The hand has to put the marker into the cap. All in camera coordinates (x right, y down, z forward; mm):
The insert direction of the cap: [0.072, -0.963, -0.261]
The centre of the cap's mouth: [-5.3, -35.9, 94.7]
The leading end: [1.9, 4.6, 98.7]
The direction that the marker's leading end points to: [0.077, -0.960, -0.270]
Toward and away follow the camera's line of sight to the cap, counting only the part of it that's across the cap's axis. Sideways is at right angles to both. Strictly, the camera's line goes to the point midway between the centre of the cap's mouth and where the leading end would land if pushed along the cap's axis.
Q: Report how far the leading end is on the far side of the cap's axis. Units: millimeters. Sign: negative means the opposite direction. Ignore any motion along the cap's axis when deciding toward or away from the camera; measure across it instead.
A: -7
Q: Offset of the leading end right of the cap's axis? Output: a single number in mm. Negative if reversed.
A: 10
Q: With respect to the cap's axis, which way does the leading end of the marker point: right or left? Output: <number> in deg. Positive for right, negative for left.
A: 0.3
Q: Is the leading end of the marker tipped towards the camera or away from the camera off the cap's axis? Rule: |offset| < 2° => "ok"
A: ok
